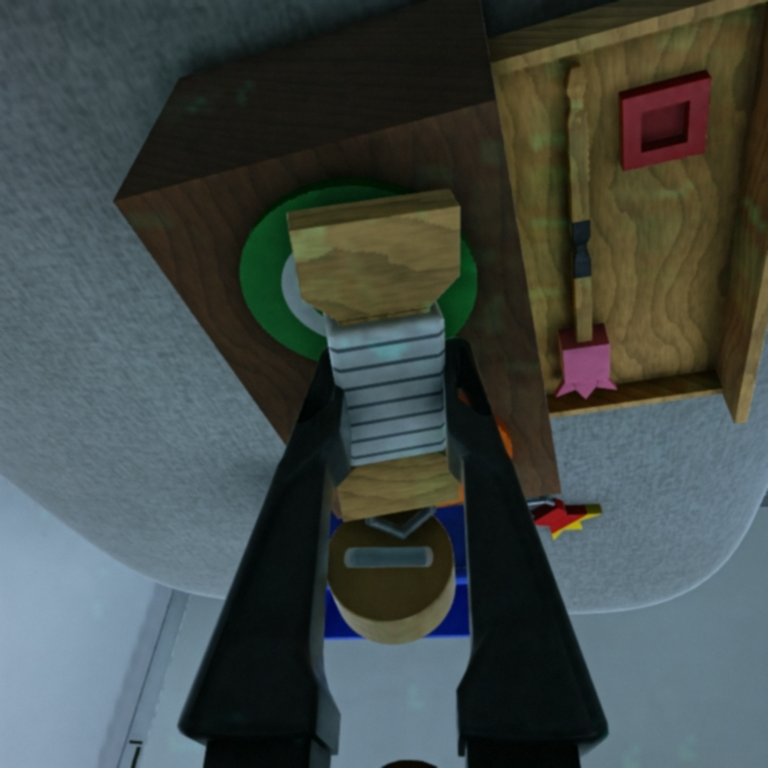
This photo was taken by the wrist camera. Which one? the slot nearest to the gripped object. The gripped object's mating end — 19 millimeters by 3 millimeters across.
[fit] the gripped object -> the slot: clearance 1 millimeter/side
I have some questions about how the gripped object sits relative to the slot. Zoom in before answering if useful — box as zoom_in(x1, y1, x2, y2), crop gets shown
zoom_in(230, 320, 560, 650)
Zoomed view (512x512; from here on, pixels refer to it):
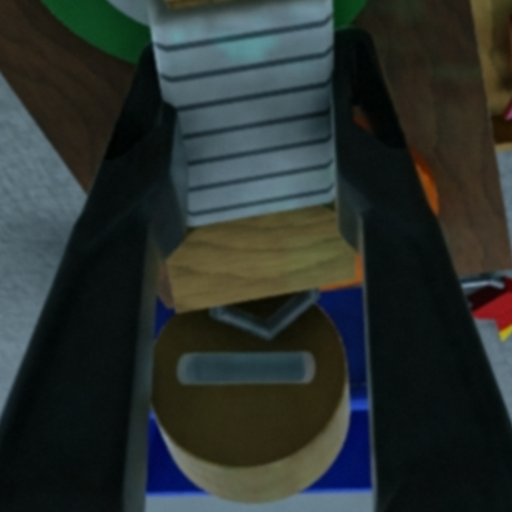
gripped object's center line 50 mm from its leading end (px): (248,124)
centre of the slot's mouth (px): (245,367)
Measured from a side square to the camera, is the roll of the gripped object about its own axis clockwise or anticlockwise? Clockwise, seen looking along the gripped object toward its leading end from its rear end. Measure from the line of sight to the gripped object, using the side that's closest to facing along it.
anticlockwise
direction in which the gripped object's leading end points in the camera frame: [0.08, 0.76, 0.65]
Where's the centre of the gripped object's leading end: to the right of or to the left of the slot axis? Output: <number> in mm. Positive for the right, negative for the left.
5
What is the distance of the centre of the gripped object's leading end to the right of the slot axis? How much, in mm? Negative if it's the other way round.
5
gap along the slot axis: 1 mm
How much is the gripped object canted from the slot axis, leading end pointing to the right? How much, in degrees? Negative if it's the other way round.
-4
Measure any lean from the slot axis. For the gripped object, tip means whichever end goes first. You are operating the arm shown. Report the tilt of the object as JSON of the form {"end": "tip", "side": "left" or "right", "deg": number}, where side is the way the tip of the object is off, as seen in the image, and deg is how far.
{"end": "tip", "side": "left", "deg": 4}
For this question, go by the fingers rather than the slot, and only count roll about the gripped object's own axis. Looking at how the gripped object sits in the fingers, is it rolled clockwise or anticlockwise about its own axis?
anticlockwise
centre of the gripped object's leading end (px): (268,335)
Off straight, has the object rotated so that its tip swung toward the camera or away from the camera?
Toward the camera
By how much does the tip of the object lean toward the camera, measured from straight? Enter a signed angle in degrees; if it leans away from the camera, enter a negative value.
9°
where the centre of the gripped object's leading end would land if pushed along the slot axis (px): (268,339)
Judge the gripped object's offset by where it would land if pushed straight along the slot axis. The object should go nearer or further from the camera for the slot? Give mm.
Nearer, 4 mm.
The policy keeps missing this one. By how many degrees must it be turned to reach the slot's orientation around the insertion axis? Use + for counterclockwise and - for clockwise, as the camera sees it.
-13°
